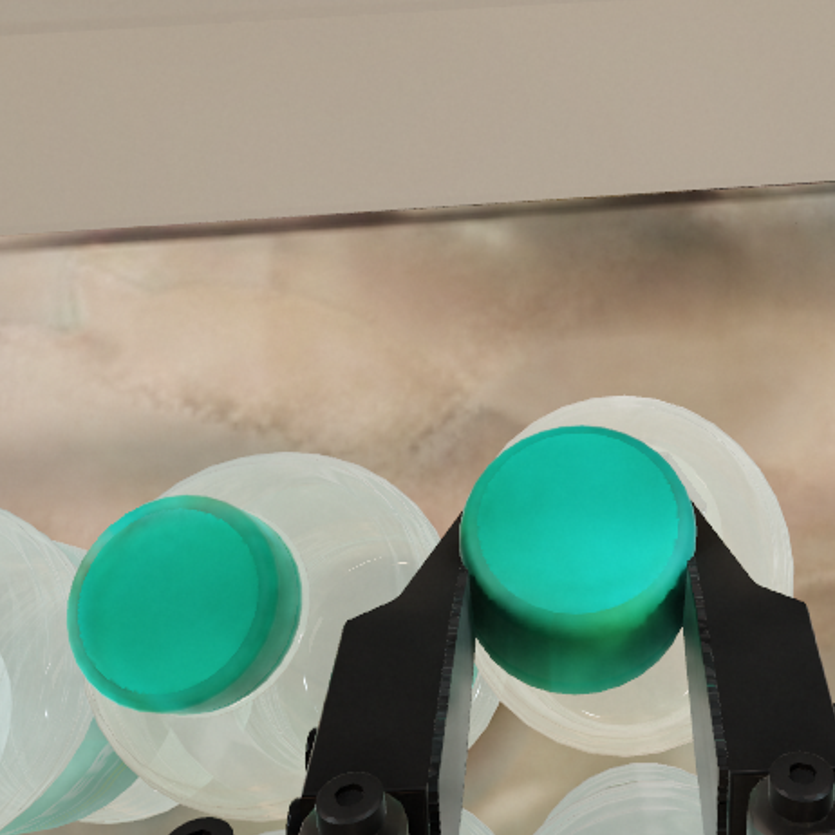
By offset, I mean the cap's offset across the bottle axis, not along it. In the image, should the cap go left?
No

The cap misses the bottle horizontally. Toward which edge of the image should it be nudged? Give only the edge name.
right

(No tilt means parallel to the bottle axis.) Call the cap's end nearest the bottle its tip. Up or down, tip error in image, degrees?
Down 22°

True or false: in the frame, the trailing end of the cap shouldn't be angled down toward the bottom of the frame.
False

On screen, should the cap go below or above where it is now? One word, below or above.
above

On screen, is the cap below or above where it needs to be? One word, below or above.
below
